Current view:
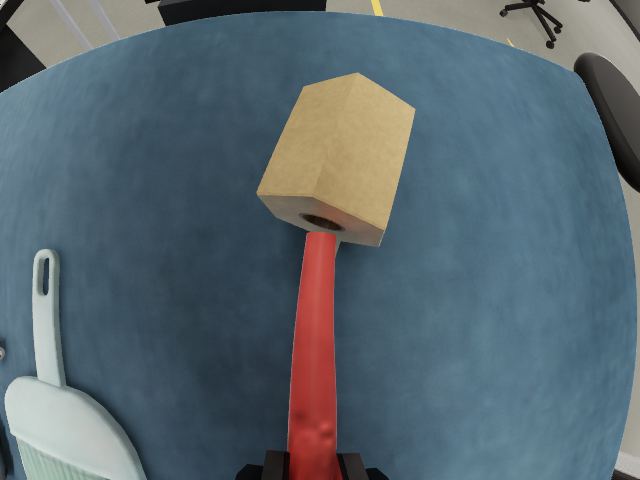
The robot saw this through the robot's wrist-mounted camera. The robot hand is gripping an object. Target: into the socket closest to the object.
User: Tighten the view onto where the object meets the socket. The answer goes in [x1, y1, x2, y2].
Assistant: [190, 170, 390, 370]
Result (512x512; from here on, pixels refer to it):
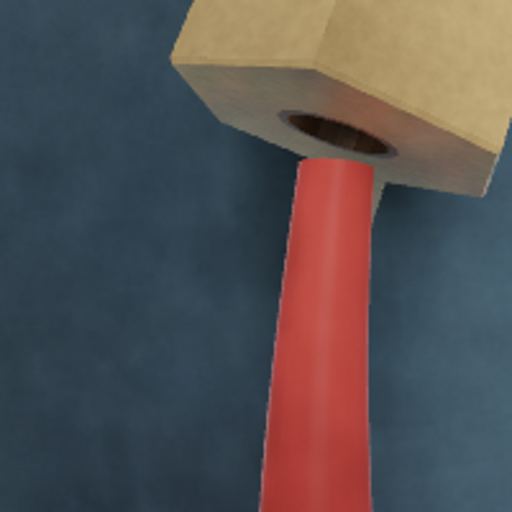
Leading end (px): (336, 165)
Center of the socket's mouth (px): (337, 134)
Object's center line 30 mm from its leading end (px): (315, 449)
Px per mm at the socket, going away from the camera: 2.3
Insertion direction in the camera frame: [0.31, -0.93, 0.19]
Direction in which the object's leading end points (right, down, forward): [0.07, -0.98, 0.17]
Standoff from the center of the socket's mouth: 3.2 mm
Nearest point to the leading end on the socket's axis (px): (328, 162)
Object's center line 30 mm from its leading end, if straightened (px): (245, 436)
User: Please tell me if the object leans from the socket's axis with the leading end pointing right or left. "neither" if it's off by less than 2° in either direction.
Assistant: Left
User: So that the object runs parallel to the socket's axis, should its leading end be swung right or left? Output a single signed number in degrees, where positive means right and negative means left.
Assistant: 14
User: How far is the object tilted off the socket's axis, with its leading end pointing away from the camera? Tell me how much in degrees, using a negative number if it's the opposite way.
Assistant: 0
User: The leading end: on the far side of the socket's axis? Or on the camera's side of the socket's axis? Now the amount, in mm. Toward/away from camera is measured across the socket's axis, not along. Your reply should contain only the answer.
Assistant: 0.0 mm
